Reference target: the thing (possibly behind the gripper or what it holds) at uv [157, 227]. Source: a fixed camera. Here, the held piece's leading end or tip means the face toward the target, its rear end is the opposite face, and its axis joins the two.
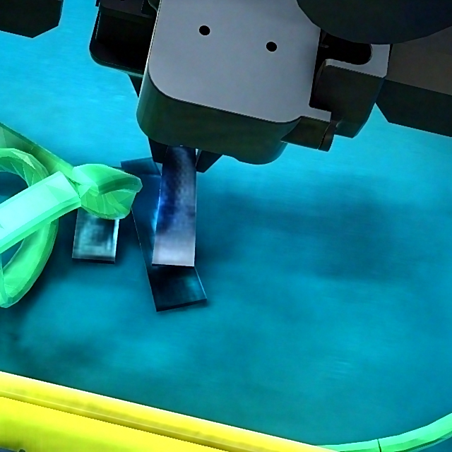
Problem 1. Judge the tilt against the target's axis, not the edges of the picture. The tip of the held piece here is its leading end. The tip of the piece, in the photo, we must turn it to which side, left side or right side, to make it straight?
right
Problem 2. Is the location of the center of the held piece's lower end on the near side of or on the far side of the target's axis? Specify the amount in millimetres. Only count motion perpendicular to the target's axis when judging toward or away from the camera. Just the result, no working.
far side, 2 mm
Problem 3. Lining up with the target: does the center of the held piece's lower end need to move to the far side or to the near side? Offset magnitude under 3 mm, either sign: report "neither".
neither
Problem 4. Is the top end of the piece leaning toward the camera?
Yes
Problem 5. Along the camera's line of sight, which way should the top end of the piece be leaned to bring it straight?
Away from the camera
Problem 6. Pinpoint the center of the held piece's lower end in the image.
[175, 205]
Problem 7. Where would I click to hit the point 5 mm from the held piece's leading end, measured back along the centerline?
[176, 197]
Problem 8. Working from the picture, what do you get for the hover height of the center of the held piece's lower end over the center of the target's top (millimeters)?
10 mm
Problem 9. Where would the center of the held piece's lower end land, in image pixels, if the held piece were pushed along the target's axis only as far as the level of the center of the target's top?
[175, 224]
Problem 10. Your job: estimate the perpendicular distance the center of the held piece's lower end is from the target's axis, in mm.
7 mm
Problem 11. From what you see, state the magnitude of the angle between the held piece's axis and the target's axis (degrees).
14°
